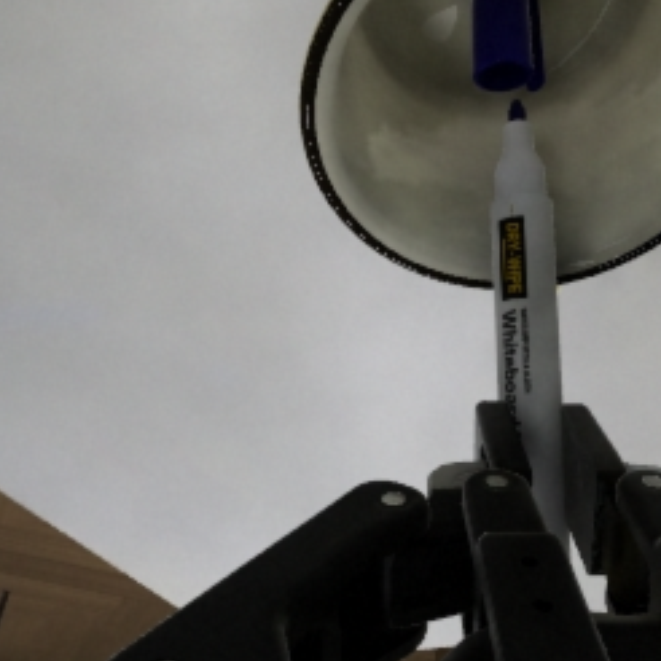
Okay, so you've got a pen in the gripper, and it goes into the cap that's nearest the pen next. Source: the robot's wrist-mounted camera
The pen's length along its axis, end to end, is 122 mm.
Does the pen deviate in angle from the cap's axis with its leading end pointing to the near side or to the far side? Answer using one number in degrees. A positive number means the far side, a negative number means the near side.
0
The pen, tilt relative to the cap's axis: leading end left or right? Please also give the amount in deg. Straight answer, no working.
0 degrees
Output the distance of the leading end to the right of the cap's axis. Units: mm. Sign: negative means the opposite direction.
3.1
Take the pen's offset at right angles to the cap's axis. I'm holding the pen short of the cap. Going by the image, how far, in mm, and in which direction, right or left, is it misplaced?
3.1 mm, right
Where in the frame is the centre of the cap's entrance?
[503, 76]
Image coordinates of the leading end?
[516, 99]
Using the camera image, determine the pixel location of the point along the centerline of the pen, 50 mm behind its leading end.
[525, 288]
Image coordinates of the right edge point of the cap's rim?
[528, 73]
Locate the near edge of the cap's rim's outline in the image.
[502, 62]
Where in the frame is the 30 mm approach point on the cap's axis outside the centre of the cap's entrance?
[507, 183]
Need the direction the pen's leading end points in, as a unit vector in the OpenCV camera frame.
[-0.01, -0.98, 0.21]
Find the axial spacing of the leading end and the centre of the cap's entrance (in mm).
8.0 mm
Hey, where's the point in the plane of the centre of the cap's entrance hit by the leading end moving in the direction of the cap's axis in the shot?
[514, 71]
